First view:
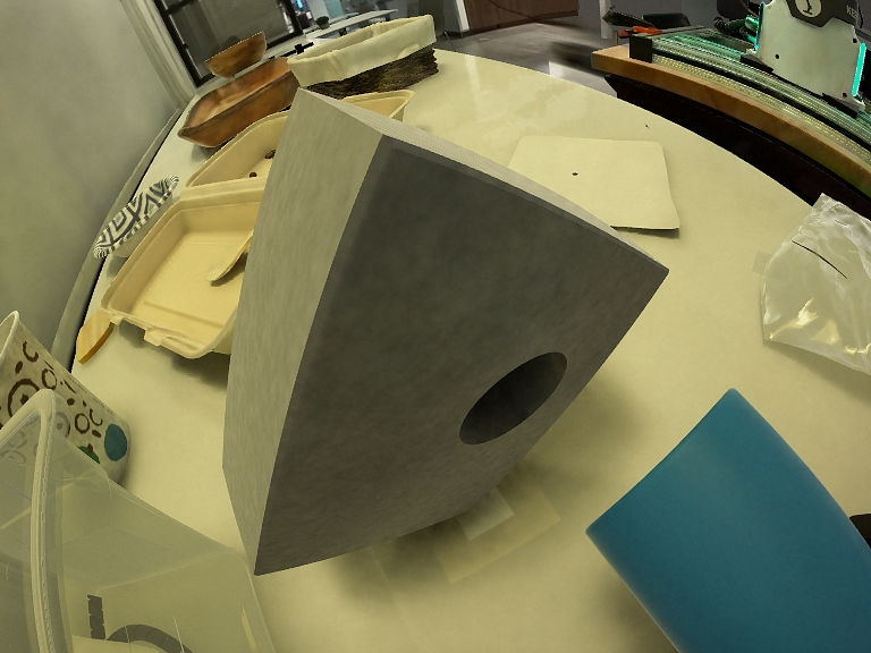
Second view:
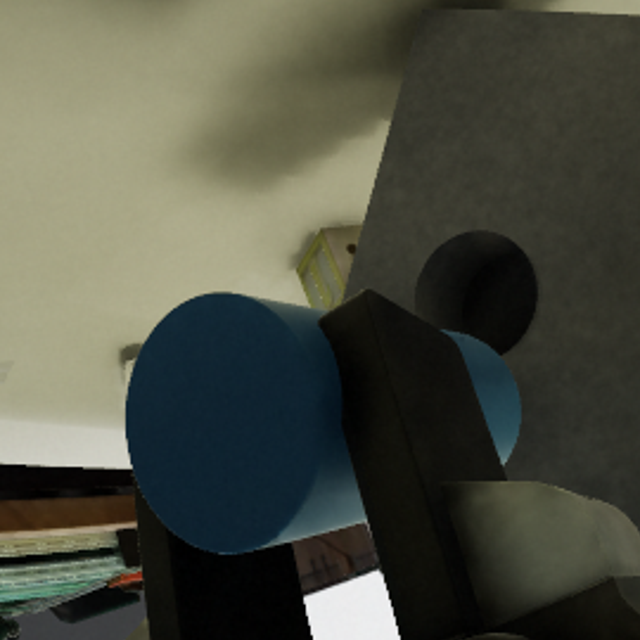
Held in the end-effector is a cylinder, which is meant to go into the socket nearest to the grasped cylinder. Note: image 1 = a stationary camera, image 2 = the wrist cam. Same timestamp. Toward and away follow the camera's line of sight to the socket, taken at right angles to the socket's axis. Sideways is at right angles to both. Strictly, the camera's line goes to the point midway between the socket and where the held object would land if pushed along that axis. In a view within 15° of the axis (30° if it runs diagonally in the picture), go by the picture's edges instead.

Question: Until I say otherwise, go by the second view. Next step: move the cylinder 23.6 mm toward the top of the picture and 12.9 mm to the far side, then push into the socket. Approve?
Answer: Yes. It's already straight, so go ahead.
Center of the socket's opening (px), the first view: (516, 401)
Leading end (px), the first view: (661, 462)
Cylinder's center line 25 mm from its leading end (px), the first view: (763, 584)
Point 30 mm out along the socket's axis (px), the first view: (600, 506)
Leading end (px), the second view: (444, 412)
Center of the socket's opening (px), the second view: (473, 296)
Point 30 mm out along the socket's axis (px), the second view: (409, 274)
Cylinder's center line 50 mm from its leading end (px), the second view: (261, 422)
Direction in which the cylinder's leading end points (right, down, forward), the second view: [0.52, 0.24, 0.82]
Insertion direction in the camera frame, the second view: [0.53, 0.27, 0.80]
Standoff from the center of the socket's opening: 31.2 mm
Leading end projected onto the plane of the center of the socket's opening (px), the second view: (508, 411)
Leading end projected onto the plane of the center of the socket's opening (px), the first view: (530, 322)
